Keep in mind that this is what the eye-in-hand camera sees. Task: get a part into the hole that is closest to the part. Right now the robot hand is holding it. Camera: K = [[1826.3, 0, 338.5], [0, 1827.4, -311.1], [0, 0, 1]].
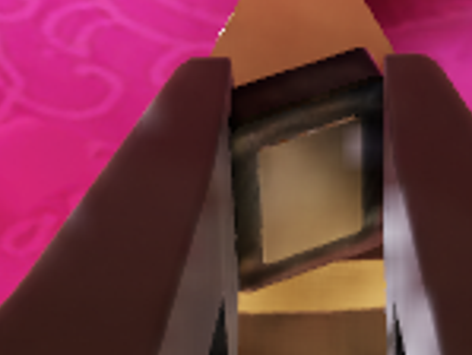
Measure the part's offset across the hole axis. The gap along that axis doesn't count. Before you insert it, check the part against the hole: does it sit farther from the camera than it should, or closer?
Farther

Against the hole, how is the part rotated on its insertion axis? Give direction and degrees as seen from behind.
Anticlockwise 21°

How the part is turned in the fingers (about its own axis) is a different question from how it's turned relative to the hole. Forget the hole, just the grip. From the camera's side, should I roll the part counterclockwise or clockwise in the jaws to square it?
clockwise
